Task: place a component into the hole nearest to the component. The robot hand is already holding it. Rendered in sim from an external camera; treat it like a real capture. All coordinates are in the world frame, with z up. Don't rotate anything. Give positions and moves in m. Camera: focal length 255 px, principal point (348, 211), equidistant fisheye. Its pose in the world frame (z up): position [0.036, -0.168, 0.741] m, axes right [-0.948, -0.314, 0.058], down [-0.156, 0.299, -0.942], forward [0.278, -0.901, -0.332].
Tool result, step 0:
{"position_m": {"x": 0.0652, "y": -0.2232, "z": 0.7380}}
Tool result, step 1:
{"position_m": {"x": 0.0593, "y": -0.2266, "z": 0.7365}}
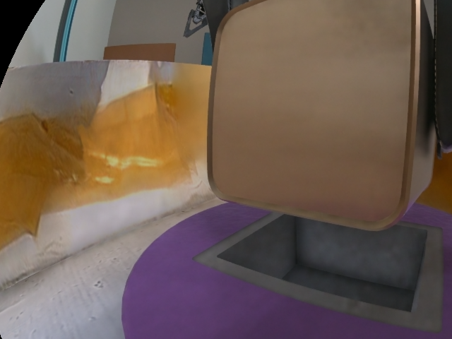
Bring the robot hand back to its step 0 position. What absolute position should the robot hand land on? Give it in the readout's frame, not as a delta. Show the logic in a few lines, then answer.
Now at {"x": 0.0593, "y": -0.2266, "z": 0.7365}
Move by {"x": 0.0059, "y": 0.0034, "z": 0.0015}
x: 0.0593 + 0.0059 = 0.0652
y: -0.2266 + 0.0034 = -0.2232
z: 0.7365 + 0.0015 = 0.7380
=> {"x": 0.0652, "y": -0.2232, "z": 0.7380}

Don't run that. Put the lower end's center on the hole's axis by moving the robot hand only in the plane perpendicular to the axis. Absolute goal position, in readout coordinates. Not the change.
{"x": 0.0571, "y": -0.2261, "z": 0.7365}
